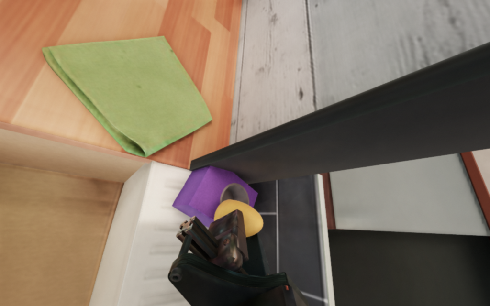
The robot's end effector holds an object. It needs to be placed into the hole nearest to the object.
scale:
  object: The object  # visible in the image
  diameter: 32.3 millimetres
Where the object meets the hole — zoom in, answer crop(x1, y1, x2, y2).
crop(170, 160, 280, 270)
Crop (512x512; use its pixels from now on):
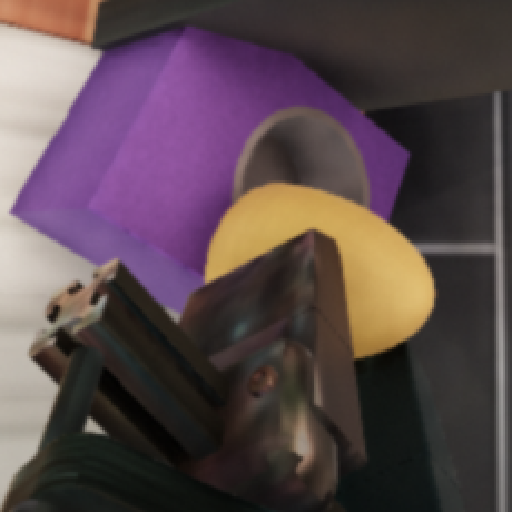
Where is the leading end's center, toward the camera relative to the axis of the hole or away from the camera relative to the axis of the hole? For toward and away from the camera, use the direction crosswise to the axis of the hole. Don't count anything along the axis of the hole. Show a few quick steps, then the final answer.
Leading end at (272, 265), hole at (305, 197)
Gap along the axis ≈ 3.4 mm
Pushed straight in, it lands at (262, 265)
Its miss has a component of 43.3 px toward the camera
Scale that way ≈ 3.66 px/mm
Offset = 43.3 / 3.66 = 11.8 mm
Final answer: toward
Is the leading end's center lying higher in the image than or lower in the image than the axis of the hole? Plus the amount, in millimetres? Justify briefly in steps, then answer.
Leading end at (272, 265), hole at (305, 197)
Gap along the axis ≈ 3.4 mm
Pushed straight in, it lands at (262, 265)
Its miss has a component of 67.2 px down in the image
Scale that way ≈ 4.95 px/mm
Offset = 67.2 / 4.95 = 13.6 mm
Final answer: lower, 13.6 mm
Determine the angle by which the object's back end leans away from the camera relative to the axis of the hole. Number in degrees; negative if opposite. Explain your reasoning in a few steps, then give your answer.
If it were straight, the object would be seen about 39° from end-on
It's seen about 37° from end-on
Its back end leans 39 - 37 = 2° toward the camera, so its leading end points away from the camera
Final answer: -2
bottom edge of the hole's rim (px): (305, 283)
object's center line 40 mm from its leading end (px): (414, 296)
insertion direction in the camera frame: [-0.69, 0.22, 0.69]
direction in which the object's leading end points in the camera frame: [-0.66, 0.13, 0.74]
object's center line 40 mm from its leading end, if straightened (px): (420, 270)
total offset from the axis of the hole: 18.0 mm
